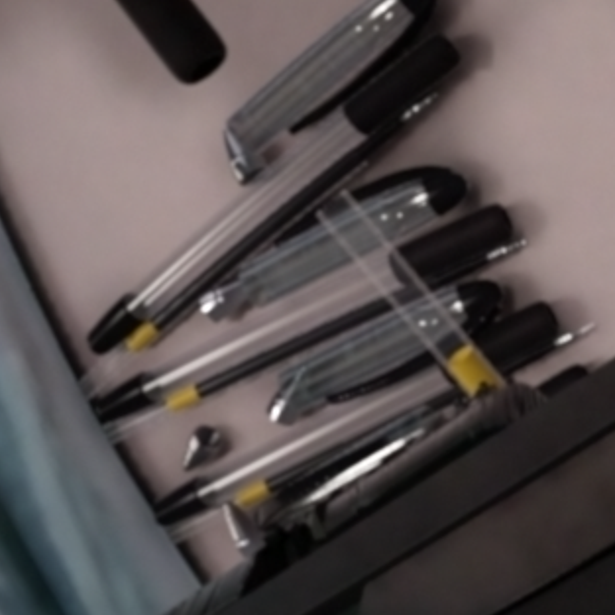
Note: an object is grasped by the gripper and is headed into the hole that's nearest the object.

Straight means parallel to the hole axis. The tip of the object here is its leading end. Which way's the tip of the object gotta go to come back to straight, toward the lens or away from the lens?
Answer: Away
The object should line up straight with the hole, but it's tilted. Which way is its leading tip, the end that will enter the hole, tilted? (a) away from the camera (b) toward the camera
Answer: b
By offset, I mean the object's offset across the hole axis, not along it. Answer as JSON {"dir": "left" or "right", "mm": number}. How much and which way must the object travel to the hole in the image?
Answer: {"dir": "left", "mm": 1.6}
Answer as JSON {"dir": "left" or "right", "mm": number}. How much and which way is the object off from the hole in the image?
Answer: {"dir": "right", "mm": 1.6}
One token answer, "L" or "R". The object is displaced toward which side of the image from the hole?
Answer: R
